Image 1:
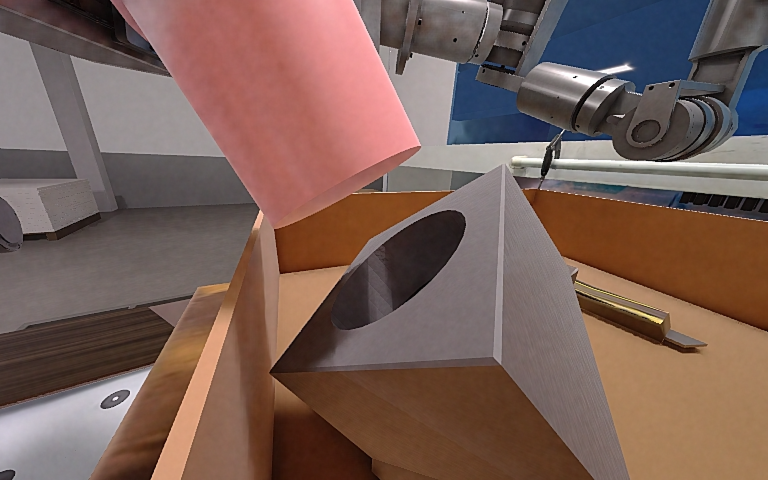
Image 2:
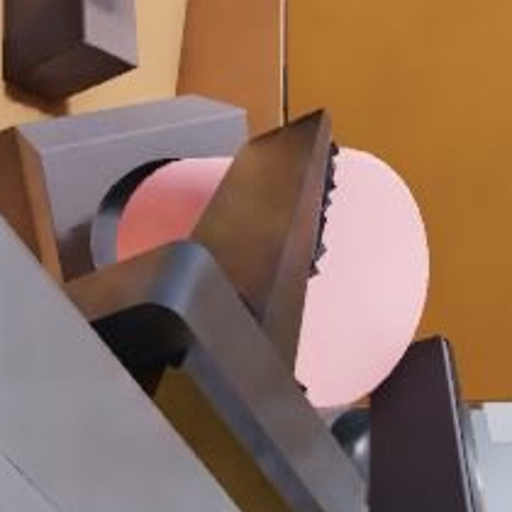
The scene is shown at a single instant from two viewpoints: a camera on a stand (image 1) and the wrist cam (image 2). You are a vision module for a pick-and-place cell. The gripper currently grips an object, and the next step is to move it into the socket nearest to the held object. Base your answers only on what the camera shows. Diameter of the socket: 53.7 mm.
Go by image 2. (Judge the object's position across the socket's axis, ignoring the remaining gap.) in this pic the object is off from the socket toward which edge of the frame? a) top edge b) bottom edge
a
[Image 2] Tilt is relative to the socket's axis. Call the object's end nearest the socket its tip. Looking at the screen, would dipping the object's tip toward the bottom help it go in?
No
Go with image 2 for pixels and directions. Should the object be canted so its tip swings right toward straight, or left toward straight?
Right
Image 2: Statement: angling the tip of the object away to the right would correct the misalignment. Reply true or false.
true
